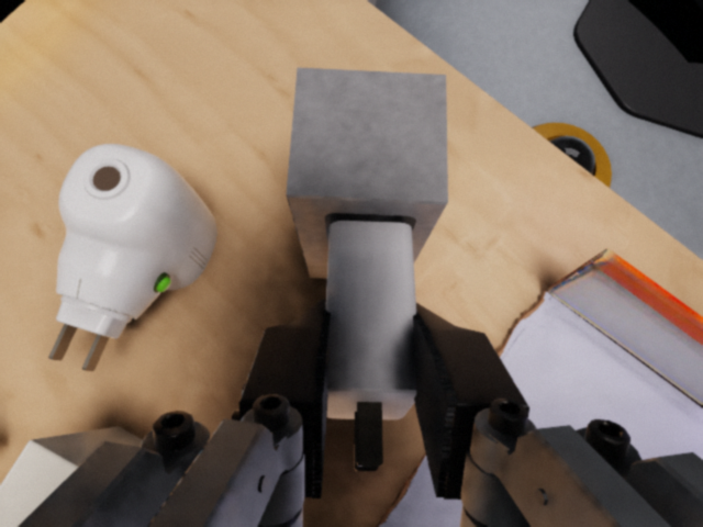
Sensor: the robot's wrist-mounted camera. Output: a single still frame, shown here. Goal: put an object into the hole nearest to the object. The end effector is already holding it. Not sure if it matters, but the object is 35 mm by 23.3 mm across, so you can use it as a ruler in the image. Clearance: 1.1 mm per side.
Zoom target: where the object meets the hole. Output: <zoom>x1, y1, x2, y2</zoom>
<zoom>160, 127, 560, 527</zoom>
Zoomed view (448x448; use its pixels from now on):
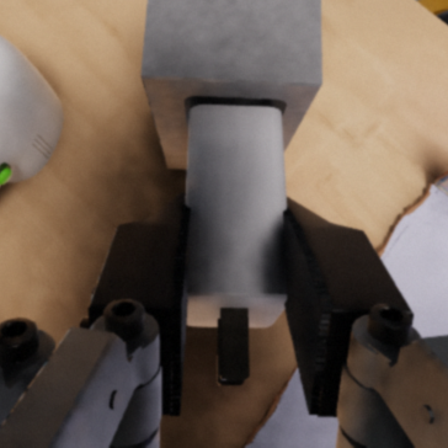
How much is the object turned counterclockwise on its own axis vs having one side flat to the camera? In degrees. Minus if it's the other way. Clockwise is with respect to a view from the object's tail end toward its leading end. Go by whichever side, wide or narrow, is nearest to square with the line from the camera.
-4.3
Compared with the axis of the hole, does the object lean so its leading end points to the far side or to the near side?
Far side
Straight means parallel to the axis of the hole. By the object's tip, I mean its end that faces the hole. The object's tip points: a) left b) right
a
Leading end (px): [231, 138]
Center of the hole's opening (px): [232, 122]
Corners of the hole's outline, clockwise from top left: [183, 95], [289, 99], [270, 144], [188, 140]
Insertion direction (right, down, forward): [0.04, -0.96, 0.27]
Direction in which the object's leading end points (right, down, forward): [0.01, -0.88, 0.48]
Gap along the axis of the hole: 4.2 mm
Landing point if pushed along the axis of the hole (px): [232, 123]
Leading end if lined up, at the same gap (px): [231, 137]
